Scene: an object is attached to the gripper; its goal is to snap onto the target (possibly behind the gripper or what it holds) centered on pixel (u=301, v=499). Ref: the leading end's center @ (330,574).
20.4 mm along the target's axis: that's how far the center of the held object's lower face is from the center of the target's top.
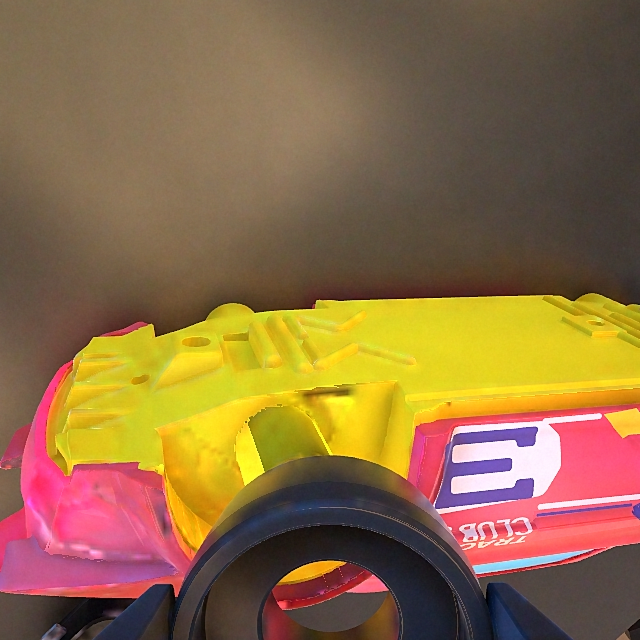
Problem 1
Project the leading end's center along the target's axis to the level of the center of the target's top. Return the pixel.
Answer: (303,508)

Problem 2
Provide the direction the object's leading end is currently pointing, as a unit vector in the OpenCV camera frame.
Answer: [0.01, -0.14, 0.99]

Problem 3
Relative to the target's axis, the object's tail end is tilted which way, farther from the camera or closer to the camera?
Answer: Closer

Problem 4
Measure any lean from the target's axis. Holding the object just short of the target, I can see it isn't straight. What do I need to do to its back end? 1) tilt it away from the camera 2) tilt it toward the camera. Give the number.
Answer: 1

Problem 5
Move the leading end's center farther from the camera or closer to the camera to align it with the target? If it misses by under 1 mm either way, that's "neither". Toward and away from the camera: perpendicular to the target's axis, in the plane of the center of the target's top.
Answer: Closer

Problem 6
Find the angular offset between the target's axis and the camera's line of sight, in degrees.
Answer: 35.9°

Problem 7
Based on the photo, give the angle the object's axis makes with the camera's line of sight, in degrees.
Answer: 29.0°

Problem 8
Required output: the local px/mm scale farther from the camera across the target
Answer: 4.1

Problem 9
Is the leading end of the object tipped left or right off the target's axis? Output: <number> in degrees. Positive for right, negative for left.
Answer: +10.9

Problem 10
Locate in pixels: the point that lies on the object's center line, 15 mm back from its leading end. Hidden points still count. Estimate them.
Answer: (330,625)
